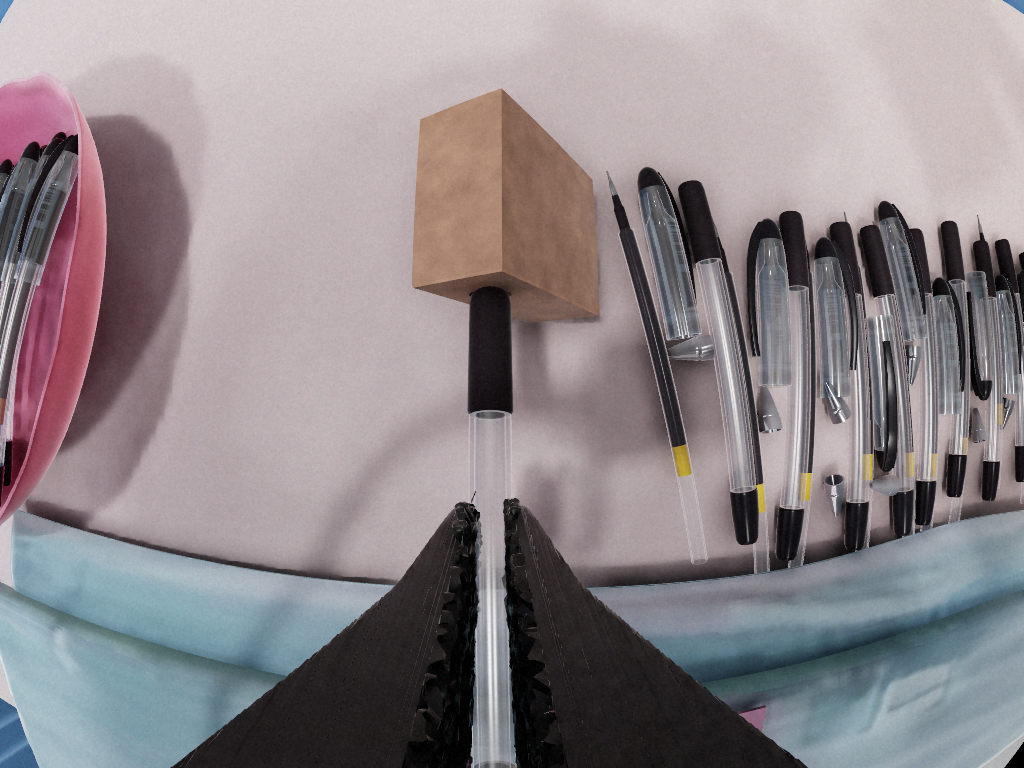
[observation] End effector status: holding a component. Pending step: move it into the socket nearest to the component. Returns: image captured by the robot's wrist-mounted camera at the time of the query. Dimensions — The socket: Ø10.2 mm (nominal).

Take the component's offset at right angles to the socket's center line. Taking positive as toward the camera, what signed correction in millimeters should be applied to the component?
-5 mm
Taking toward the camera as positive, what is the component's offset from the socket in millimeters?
5 mm
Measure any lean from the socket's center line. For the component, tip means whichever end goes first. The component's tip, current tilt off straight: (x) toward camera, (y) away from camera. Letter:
y
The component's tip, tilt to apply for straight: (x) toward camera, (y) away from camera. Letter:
x
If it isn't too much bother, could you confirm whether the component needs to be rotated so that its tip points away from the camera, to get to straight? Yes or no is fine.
No
